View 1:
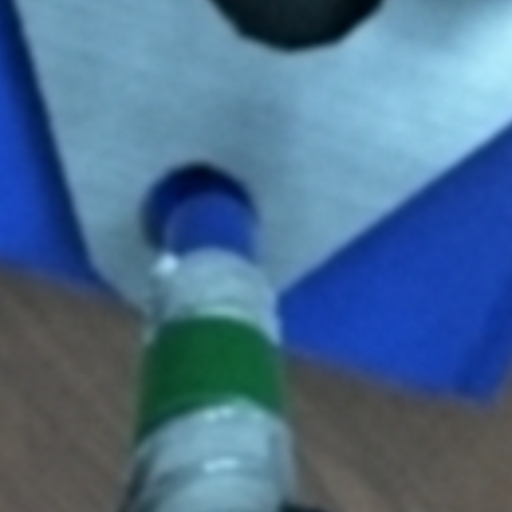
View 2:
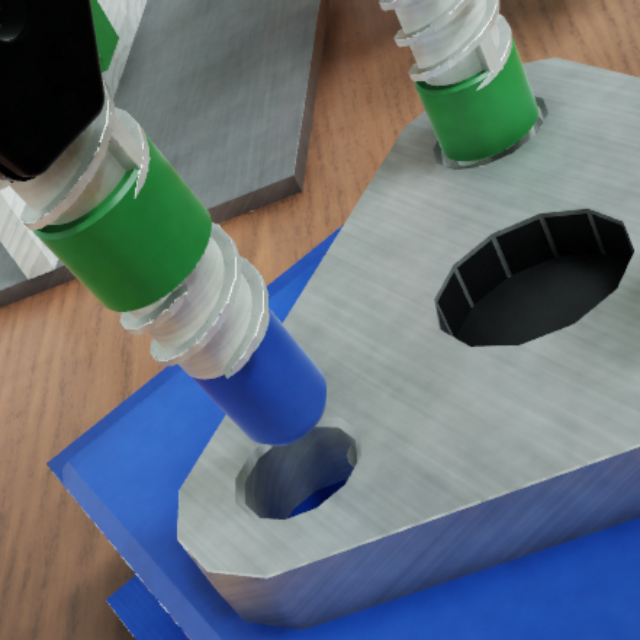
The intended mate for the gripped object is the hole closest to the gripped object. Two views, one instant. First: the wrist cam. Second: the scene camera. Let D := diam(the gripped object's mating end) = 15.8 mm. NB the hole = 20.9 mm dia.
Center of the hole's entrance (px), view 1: (198, 219)
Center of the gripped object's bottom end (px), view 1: (211, 223)
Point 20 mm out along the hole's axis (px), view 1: (195, 263)
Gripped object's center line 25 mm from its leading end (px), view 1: (211, 308)
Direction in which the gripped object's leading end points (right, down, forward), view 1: [-0.02, -0.58, 0.81]
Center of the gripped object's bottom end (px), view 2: (293, 413)
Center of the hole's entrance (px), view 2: (296, 467)
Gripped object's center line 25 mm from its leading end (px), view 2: (208, 318)
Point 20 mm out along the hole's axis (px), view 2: (242, 382)
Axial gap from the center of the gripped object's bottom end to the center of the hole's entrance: 10.0 mm
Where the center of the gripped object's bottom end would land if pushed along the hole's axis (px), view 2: (318, 455)
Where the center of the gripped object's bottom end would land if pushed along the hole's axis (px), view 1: (212, 203)

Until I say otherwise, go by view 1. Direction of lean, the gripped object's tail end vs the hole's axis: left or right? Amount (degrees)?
1° right

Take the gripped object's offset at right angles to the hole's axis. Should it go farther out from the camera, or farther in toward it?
Farther out from the camera, 3.5 mm.

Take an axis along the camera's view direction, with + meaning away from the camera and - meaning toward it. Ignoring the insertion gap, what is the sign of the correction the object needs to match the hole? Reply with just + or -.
+

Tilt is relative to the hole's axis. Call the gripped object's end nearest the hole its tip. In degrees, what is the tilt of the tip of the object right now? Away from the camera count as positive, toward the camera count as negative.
-9°

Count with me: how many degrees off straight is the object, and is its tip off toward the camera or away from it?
9 degrees, toward the camera.
